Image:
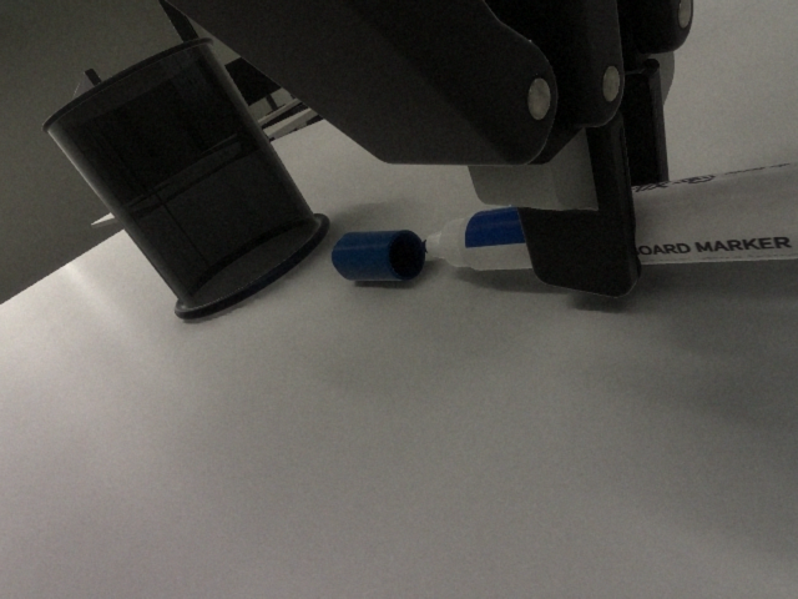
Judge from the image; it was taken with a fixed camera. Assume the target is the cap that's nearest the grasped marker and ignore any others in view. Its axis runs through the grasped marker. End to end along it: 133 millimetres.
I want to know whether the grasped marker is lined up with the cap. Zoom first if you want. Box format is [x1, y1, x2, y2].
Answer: [360, 170, 500, 310]
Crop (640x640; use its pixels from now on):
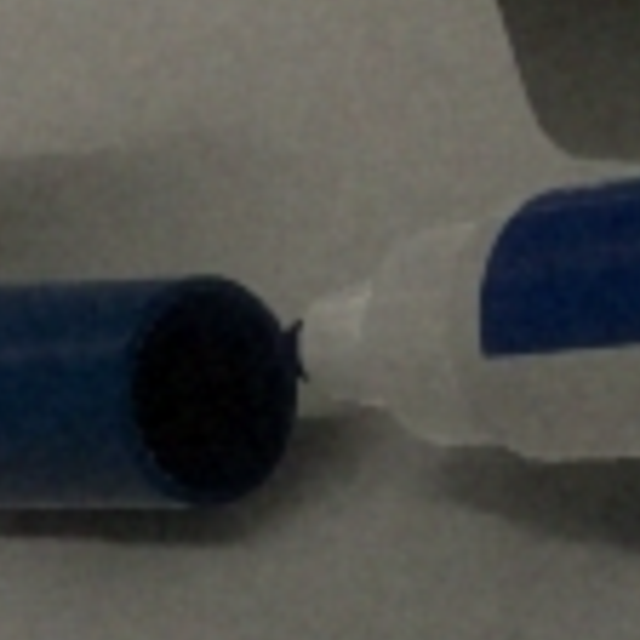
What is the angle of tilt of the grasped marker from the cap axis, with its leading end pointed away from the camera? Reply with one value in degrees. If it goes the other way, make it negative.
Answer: 1.2
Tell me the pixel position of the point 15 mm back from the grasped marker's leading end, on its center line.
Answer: [435, 337]
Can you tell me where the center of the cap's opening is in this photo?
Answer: [212, 392]
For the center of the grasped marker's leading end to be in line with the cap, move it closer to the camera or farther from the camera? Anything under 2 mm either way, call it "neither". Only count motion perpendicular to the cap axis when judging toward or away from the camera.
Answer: neither
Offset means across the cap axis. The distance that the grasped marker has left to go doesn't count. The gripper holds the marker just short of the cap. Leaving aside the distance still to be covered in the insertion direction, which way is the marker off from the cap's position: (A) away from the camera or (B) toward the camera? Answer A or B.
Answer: B
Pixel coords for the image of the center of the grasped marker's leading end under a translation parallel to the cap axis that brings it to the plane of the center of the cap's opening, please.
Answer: [198, 355]
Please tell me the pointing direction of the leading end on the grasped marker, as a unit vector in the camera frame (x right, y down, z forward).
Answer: [-0.60, -0.02, 0.80]
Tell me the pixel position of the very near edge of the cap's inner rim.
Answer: [132, 394]
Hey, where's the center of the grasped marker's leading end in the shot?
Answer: [280, 352]
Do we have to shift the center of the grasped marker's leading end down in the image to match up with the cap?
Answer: Yes
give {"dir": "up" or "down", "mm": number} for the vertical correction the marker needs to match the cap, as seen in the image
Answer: {"dir": "down", "mm": 2.6}
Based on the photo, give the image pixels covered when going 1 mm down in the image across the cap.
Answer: 14.5
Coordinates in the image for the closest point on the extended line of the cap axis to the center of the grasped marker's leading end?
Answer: [294, 390]
